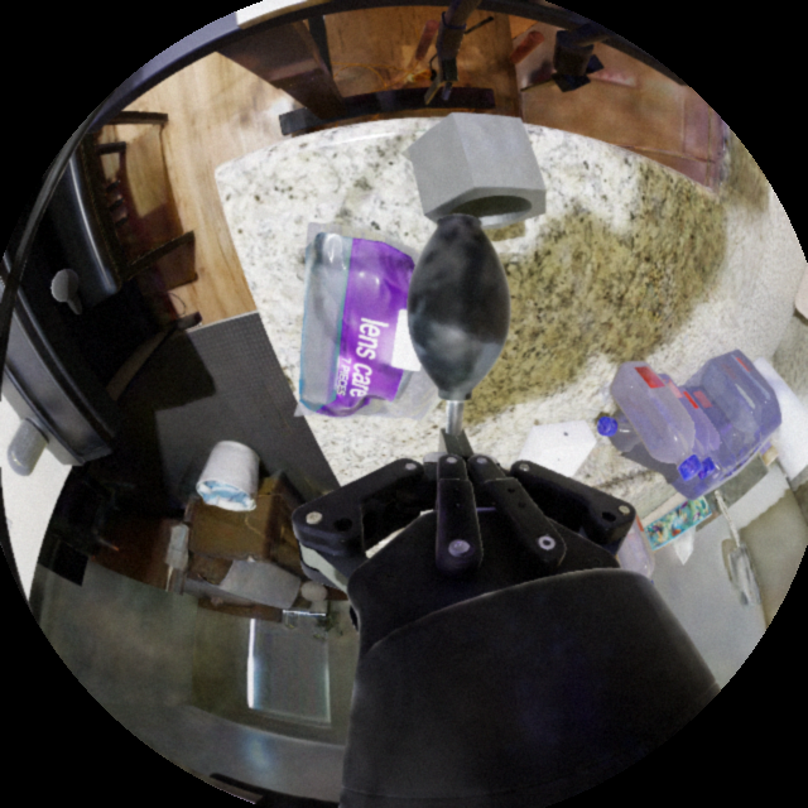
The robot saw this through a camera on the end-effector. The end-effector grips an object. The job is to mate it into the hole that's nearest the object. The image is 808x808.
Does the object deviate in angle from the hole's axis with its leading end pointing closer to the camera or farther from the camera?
Farther
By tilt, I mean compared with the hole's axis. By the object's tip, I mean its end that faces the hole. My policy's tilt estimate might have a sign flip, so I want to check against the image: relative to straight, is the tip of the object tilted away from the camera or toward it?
The tip is tilted away from the camera.
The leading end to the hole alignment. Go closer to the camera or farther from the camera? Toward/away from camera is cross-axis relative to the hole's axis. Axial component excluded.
Farther
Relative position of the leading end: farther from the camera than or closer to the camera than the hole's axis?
Closer
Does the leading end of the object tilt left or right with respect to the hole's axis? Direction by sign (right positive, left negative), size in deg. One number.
10
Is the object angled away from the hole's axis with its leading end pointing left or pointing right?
Right
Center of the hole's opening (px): x=489, y=212
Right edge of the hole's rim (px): x=531, y=207
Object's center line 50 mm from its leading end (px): x=459, y=311
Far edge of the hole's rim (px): x=490, y=224
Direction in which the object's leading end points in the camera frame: [0.01, -0.97, -0.23]
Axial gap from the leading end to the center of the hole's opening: 5.1 mm
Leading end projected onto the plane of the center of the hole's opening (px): x=457, y=213
